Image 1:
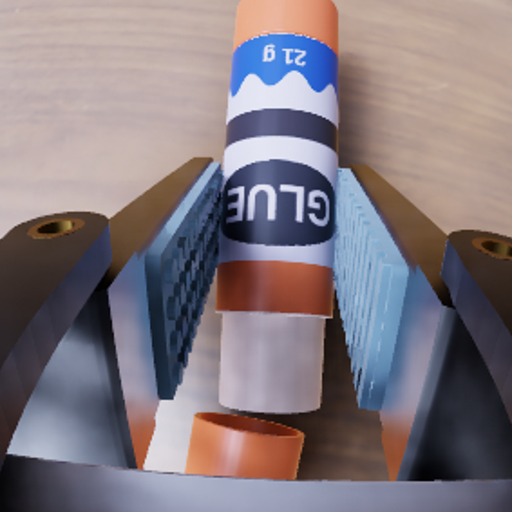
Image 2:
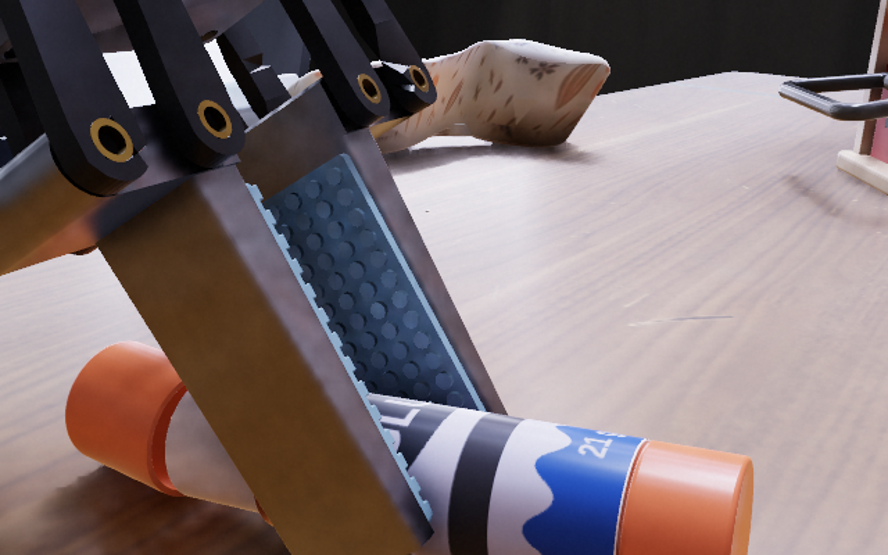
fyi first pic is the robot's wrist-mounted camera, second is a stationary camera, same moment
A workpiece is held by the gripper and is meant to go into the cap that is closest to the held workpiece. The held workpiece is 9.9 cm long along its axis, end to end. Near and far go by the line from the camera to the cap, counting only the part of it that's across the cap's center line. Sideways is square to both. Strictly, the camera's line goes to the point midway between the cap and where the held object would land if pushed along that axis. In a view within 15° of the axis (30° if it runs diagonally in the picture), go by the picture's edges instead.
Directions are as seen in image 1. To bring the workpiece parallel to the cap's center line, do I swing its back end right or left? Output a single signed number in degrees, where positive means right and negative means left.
8
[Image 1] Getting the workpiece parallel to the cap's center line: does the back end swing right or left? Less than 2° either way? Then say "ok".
Right
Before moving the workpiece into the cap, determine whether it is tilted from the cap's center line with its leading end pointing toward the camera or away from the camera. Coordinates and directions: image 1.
Away
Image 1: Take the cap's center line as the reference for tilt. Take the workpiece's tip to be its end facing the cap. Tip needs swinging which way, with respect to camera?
Toward the camera.
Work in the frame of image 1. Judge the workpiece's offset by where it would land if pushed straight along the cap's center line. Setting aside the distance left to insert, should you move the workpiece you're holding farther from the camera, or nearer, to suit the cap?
Farther
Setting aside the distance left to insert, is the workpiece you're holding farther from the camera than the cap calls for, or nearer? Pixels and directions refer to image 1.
Nearer
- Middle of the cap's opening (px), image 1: [249, 424]
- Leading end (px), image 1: [269, 403]
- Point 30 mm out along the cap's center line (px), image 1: [273, 297]
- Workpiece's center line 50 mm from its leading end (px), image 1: [279, 184]
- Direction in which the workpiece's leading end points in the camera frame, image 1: [-0.05, 1.00, 0.05]
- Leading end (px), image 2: [205, 436]
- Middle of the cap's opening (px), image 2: [198, 432]
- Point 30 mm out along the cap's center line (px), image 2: [316, 480]
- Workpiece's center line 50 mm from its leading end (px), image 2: [443, 484]
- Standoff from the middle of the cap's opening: 5.8 mm
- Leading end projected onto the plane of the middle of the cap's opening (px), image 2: [183, 427]
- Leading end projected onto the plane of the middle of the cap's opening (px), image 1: [264, 428]
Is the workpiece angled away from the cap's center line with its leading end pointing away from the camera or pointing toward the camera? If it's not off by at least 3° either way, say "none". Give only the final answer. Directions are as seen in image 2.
Toward
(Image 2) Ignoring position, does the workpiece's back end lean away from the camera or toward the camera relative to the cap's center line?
Away
